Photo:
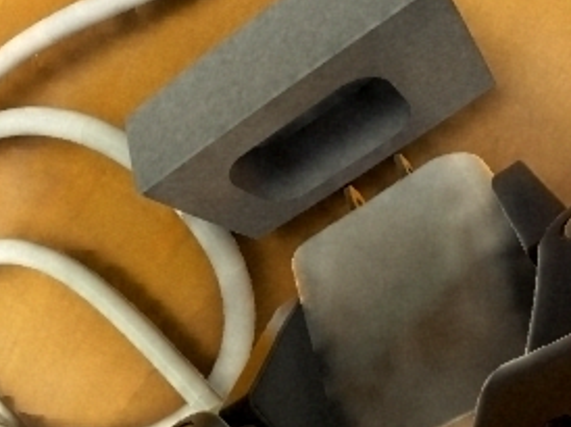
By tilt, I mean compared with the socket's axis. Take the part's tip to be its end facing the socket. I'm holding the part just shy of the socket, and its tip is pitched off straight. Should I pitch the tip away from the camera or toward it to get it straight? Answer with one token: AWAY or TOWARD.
TOWARD
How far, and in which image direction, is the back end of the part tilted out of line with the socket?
3° to the left
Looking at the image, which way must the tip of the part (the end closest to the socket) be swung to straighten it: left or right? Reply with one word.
left
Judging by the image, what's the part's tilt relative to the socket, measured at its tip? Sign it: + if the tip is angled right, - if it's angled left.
3°
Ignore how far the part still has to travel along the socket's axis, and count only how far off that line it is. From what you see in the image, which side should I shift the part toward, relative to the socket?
The left
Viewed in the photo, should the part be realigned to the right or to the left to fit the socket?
Left
